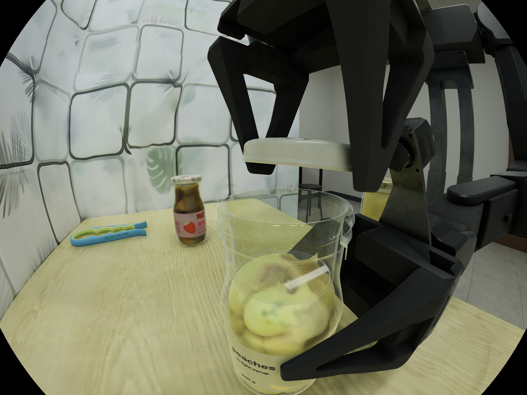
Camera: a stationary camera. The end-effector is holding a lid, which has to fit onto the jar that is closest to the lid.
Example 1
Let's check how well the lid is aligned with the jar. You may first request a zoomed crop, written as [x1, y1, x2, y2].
[140, 60, 420, 340]
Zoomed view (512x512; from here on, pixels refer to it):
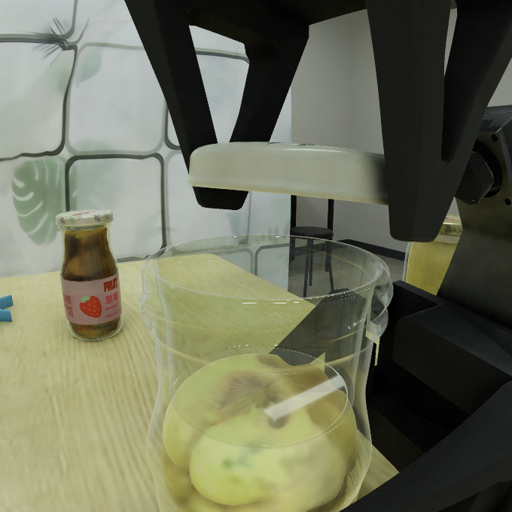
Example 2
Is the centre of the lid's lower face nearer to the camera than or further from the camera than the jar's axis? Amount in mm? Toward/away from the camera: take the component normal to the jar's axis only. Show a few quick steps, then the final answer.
Leading end at (310, 195), jar at (266, 256)
Gap along the axis ≈ 12.7 mm
Pushed straight on, it lands at (308, 246)
Its miss has a component of 11.6 px further from the camera
Scale that way ≈ 0.99 px/mm
Offset = 11.6 / 0.99 = 11.7 mm
Answer: 11.7 mm further
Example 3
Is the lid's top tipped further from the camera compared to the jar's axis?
yes
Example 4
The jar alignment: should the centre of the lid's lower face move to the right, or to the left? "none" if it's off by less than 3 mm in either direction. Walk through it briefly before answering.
Leading end at (310, 195), jar at (266, 256)
Gap along the axis ≈ 12.7 mm
Pushed straight on, it lands at (308, 246)
Its miss has a component of 42.1 px to the right
Scale that way ≈ 4.28 px/mm
Offset = 42.1 / 4.28 = 9.8 mm
Answer: left
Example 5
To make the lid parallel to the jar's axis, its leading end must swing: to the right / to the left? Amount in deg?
4 degrees right
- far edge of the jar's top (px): (272, 233)
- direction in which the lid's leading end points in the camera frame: [-0.07, 0.98, 0.18]
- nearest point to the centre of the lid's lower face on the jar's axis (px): (267, 198)
